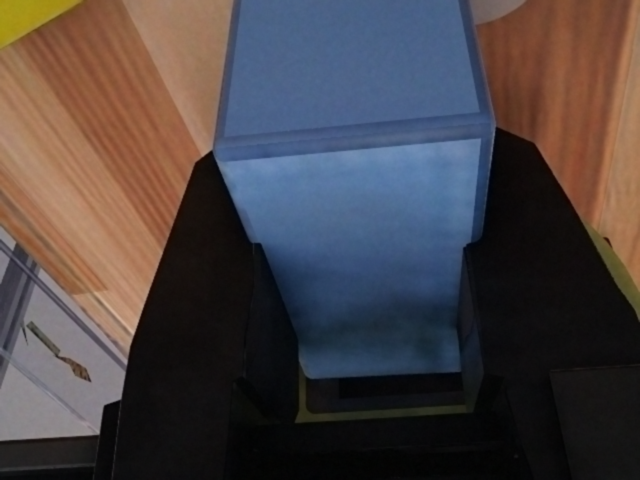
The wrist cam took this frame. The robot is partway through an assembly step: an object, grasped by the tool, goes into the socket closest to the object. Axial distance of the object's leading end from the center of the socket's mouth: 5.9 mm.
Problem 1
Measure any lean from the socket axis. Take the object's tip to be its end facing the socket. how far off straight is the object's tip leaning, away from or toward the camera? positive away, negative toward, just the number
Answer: +4°

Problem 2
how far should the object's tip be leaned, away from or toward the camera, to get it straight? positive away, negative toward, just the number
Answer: -4°

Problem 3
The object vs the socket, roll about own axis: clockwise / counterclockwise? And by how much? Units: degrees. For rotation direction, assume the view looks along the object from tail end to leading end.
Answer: clockwise, 1°

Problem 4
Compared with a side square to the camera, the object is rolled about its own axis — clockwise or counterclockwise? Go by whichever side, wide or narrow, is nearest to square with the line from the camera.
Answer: clockwise

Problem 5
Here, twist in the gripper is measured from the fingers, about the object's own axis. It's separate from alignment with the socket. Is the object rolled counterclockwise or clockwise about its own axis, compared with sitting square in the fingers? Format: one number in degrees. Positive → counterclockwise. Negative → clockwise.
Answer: -1
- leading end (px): (380, 305)
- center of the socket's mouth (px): (395, 321)
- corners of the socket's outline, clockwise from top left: (318, 264), (462, 251), (487, 389), (319, 400)
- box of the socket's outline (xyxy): [318, 251, 487, 400]
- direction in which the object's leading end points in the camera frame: [0.14, 0.57, 0.81]
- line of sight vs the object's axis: 29°
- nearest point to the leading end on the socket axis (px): (394, 304)
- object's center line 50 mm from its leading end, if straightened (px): (357, 91)
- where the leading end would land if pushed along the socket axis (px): (382, 322)
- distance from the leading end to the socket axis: 2 mm
